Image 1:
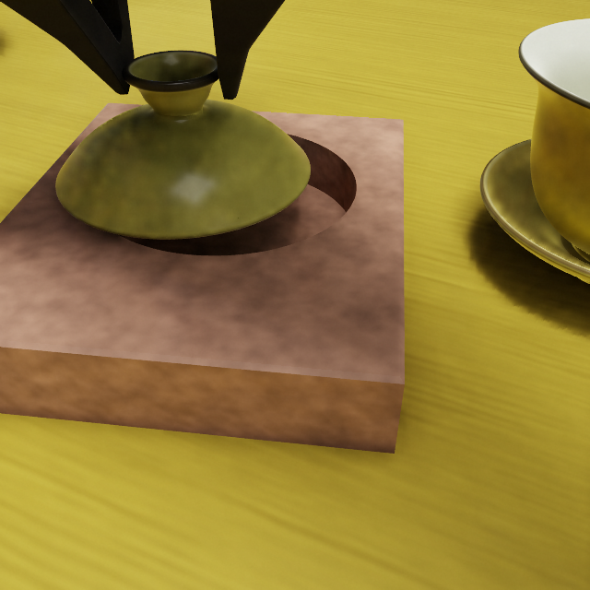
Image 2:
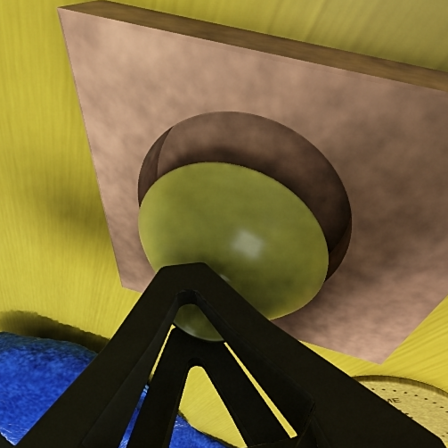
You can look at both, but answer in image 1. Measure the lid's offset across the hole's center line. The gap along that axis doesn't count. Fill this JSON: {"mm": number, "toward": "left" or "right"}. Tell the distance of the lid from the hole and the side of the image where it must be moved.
{"mm": 12, "toward": "right"}

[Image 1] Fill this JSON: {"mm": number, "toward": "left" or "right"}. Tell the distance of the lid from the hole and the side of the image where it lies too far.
{"mm": 12, "toward": "left"}

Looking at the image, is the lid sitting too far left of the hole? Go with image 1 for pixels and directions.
Yes

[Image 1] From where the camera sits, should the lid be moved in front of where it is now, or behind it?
in front

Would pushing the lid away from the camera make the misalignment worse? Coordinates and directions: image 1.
Yes
